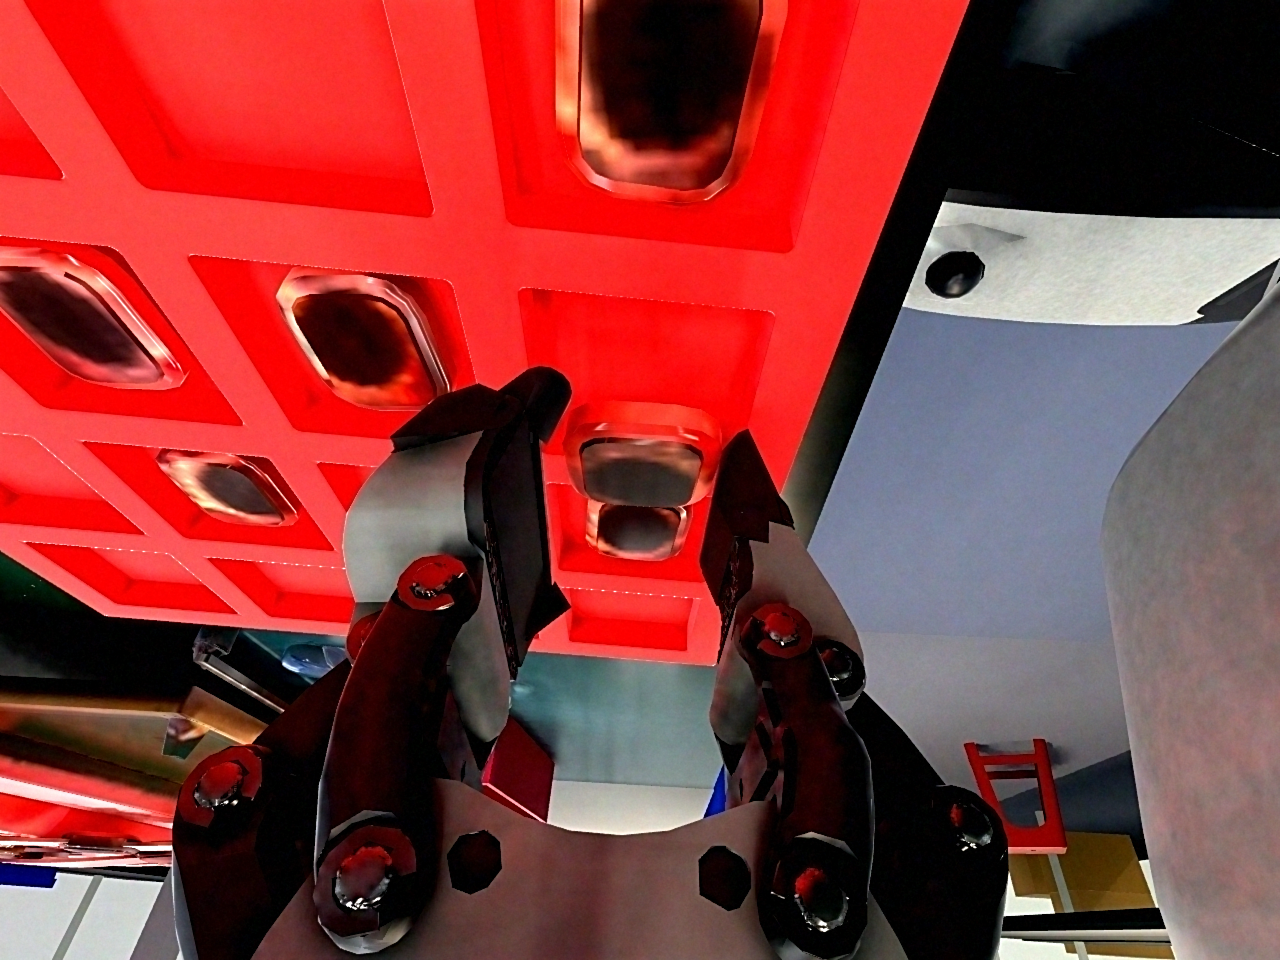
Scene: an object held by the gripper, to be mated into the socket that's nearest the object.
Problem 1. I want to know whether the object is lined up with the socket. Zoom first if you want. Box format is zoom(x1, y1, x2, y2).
zoom(350, 100, 860, 610)
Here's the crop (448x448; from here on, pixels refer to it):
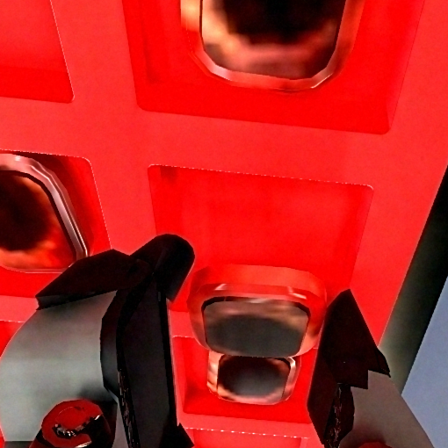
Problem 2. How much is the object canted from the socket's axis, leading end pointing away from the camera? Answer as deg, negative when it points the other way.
-12
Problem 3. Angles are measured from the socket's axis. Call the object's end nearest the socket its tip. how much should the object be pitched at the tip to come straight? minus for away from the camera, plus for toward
-12°
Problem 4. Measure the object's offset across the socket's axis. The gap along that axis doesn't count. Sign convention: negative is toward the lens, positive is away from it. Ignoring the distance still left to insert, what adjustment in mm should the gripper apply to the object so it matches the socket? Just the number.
-3.1
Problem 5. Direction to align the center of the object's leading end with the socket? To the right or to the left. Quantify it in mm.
left, 0.8 mm
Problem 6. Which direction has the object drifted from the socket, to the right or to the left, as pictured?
It has drifted to the right.
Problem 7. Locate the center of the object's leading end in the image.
(256, 298)
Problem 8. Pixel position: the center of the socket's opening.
(256, 257)
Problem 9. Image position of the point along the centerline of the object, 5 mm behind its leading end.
(255, 316)
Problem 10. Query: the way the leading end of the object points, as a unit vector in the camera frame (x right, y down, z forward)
[0.06, -0.91, 0.41]
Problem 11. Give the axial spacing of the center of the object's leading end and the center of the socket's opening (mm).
11.5 mm
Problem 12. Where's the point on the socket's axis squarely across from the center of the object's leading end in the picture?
(254, 290)
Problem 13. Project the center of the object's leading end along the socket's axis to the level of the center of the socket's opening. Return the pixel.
(259, 266)
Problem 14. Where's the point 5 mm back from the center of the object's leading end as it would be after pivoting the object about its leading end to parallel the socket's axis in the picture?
(255, 314)
